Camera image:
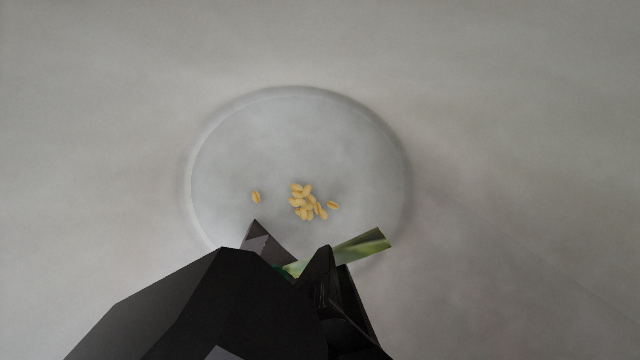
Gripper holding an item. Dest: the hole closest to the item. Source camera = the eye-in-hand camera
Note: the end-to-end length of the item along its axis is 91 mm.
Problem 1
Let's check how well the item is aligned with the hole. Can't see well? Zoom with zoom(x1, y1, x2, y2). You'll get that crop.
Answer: zoom(260, 210, 380, 330)
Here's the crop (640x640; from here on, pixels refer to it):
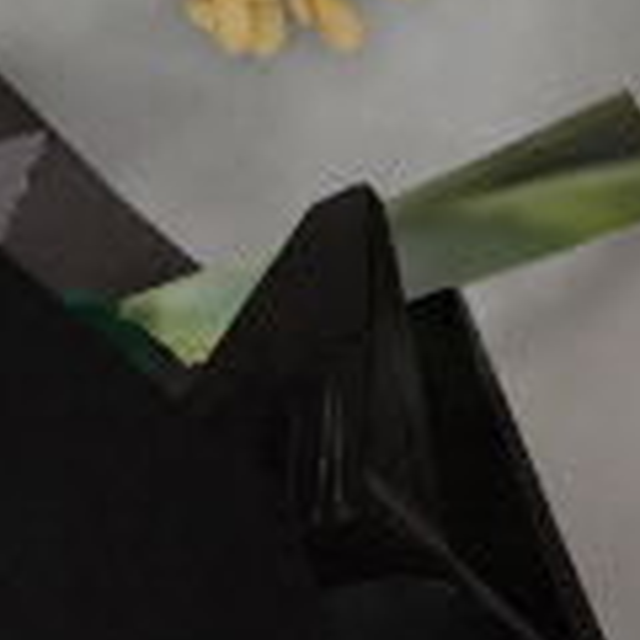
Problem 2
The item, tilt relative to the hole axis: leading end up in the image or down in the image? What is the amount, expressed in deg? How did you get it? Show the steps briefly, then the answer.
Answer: Leading end at [153, 328]
50 mm back along its center line: [410, 229]
If it were straight, that would be at [416, 291]
The difference has a component of 62.2 px up in the image
At about 7.33 px/mm, that's 62.2 / 7.33 = 8.5 mm
Its tail end leans asin(8.5 / 50) = 10° that way, so its leading end points down in the image
Answer: 10° down
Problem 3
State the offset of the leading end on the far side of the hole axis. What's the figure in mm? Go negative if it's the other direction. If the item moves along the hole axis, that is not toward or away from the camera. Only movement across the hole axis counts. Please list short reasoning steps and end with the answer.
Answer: Leading end at [153, 328], hole at [108, 342]
Gap along the axis ≈ 1.4 mm
Pushed straight in, it lands at [147, 328]
Its miss has a component of 39.7 px farther from the camera
Scale that way ≈ 4.22 px/mm
Offset = 39.7 / 4.22 = 9.4 mm
Answer: +9.4
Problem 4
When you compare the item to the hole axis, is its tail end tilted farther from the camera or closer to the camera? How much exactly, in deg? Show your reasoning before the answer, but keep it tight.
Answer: If it were straight, the item would be seen about 49° from end-on
It's seen about 53° from end-on
Its tail end leans 53 - 49 = 4° farther from the camera, so its leading end points closer to the camera
Answer: 4° farther
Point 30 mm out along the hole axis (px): [260, 322]
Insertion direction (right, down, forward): [-0.84, 0.32, 0.44]
